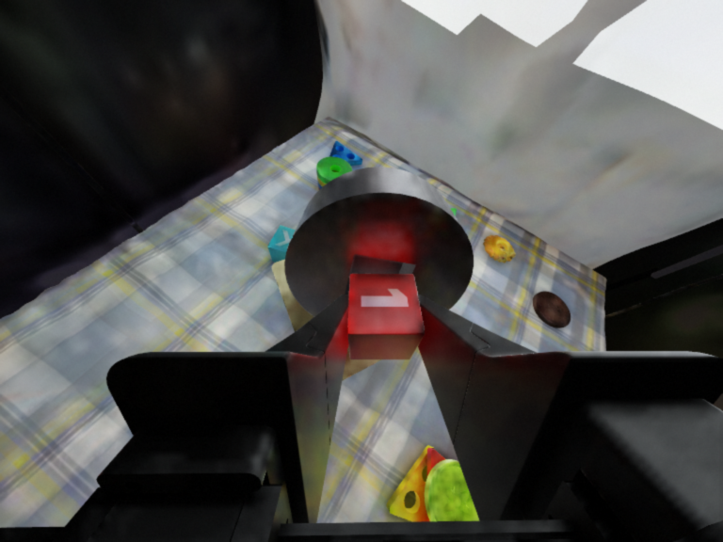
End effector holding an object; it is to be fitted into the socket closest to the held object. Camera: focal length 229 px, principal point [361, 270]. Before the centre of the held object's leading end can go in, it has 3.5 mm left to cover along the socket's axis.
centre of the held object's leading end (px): [379, 291]
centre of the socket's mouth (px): [377, 282]
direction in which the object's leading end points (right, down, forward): [-0.01, -0.78, 0.63]
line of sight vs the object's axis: 56°
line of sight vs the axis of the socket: 44°
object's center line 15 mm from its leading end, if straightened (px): [380, 315]
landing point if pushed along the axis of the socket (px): [379, 286]
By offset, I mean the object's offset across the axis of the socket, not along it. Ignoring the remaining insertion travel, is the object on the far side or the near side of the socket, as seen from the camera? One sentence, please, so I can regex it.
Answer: It is on the far side.
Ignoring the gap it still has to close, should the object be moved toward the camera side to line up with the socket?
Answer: Yes
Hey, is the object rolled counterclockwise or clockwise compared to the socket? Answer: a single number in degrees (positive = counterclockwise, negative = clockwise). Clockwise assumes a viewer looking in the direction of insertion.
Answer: 11
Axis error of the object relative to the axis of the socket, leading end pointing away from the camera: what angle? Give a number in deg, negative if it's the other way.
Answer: -11
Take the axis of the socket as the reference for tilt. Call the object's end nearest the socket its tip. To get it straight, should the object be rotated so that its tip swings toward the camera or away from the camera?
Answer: Away from the camera
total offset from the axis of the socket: 2.8 mm
